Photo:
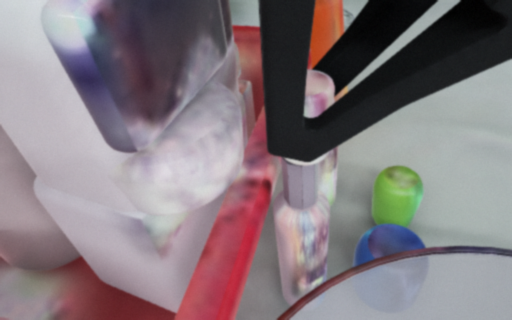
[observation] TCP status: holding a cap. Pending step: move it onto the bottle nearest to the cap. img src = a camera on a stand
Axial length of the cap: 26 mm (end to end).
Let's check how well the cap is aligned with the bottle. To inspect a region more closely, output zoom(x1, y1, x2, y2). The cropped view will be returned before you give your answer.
zoom(260, 70, 390, 200)
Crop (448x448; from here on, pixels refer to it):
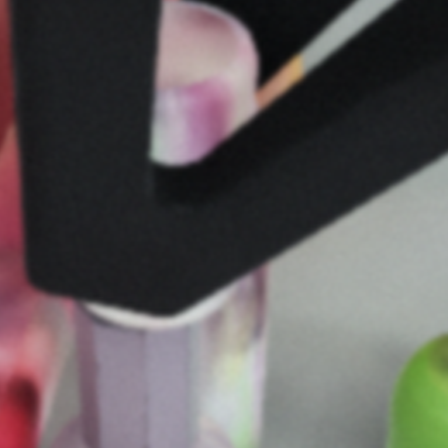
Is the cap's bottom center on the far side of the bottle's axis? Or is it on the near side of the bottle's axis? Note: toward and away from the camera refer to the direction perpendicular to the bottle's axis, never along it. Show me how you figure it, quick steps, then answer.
Bottom at (152, 273), bottle at (136, 288)
Gap along the axis ≈ 2.6 mm
Pushed straight on, it lands at (152, 293)
Its miss has a component of 5.6 px to the near side
Scale that way ≈ 6.93 px/mm
Offset = 5.6 / 6.93 = 0.8 mm
So: Near side
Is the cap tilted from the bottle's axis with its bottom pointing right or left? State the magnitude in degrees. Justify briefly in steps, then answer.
Bottom at (152, 273)
20 mm back along its center line: (155, 102)
If it were straight, that would be at (148, 104)
The difference has a component of 6.6 px right
At about 11.64 px/mm, that's 6.6 / 11.64 = 0.6 mm
Its back end leans asin(0.6 / 20) = 2° that way, so its bottom points left
So: 2 degrees left
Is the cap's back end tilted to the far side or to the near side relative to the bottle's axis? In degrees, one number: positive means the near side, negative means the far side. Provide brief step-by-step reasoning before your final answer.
If it were straight, the cap would be seen about 47° from end-on
It's seen about 48° from end-on
Its back end leans 48 - 47 = 1° to the far side, so its bottom points to the near side
So: -1
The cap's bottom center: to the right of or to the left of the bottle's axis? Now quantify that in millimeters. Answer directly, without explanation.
1.6 mm right
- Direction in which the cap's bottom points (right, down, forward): [0.07, 0.72, 0.69]
